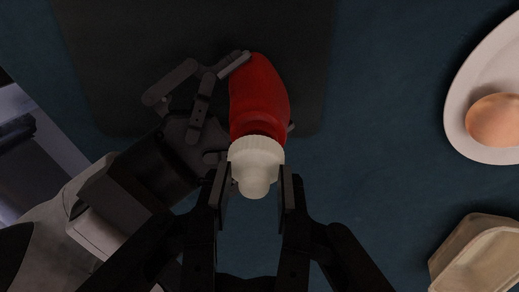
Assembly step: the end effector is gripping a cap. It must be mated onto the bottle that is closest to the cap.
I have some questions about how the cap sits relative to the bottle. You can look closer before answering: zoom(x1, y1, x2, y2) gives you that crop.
zoom(190, 100, 310, 220)
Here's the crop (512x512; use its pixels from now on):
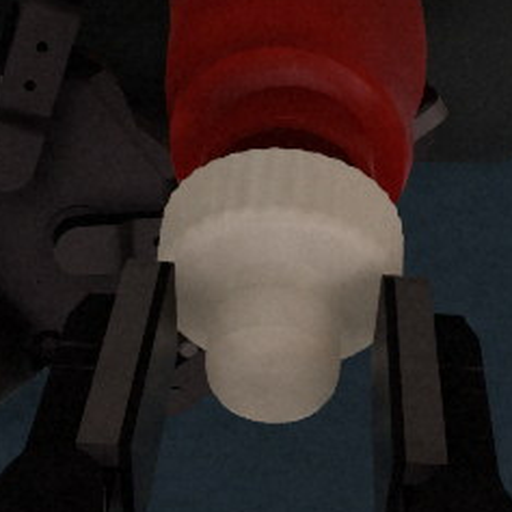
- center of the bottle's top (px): (285, 198)
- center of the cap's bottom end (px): (282, 234)
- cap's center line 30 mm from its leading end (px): (270, 389)
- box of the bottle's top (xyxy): [195, 117, 375, 271]
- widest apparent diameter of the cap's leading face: 240 px
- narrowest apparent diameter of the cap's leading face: 163 px
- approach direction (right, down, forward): [0.03, -0.52, 0.85]
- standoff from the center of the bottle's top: 8 mm
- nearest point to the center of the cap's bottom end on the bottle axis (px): (283, 224)
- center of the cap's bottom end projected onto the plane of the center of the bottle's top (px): (284, 208)
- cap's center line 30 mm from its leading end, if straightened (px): (273, 355)
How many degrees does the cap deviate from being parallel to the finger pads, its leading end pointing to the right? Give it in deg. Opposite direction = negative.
-0.3
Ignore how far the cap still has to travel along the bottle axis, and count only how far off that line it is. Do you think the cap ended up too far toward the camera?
No
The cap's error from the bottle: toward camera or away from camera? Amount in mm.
Away from camera, 2 mm.
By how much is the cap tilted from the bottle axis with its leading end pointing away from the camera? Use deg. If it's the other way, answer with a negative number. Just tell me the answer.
-13.7
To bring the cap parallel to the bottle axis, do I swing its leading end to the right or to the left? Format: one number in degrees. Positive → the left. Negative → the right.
0.0
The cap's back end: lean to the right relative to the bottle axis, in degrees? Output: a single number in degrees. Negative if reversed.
0.0
